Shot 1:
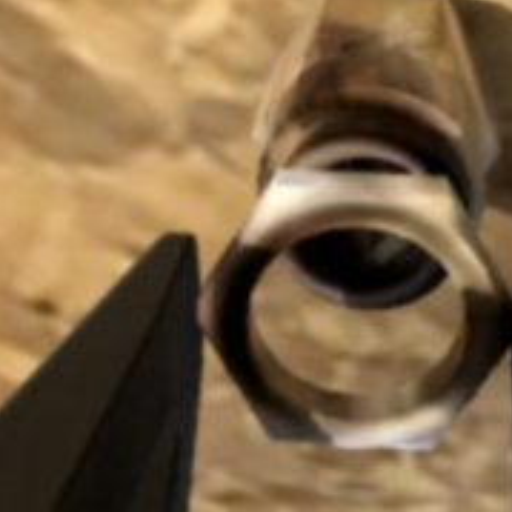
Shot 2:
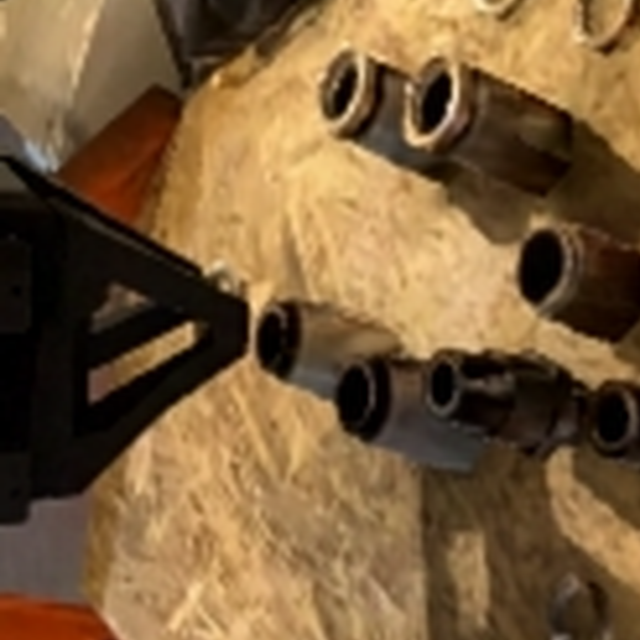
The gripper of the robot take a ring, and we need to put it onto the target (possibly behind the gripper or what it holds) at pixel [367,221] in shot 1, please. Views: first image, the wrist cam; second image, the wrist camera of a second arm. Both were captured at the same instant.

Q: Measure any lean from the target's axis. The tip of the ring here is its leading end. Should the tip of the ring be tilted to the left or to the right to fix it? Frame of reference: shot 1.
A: The tip should be tilted to the right.

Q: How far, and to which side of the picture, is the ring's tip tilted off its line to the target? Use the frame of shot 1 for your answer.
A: 2° to the left

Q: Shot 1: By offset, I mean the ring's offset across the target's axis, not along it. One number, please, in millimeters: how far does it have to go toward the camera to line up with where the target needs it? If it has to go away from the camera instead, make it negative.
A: -1.9 mm

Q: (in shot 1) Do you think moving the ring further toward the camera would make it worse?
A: Yes
